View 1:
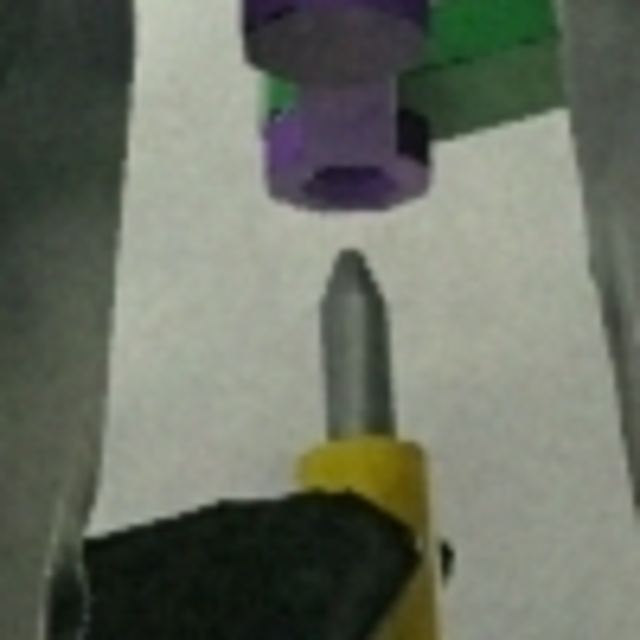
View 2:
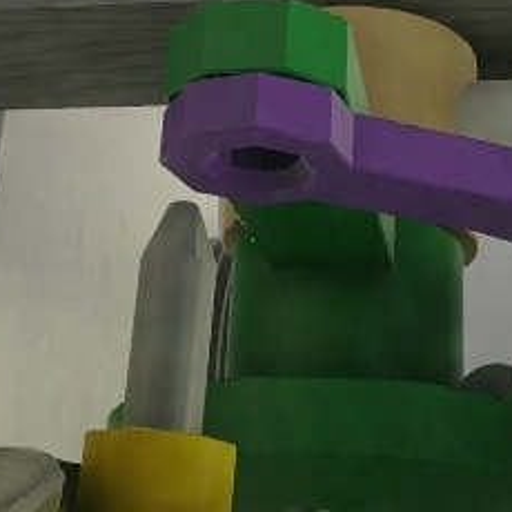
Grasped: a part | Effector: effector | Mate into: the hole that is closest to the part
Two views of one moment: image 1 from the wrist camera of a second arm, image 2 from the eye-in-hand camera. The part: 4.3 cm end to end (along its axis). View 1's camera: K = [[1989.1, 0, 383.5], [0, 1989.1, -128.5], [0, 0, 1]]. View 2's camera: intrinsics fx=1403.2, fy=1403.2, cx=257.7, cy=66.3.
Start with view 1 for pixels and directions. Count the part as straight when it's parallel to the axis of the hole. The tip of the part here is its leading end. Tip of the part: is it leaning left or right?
Left.

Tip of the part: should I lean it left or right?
Right.

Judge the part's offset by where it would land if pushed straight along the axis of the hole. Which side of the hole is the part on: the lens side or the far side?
the far side

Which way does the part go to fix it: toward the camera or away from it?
Toward the camera, 7.2 mm.
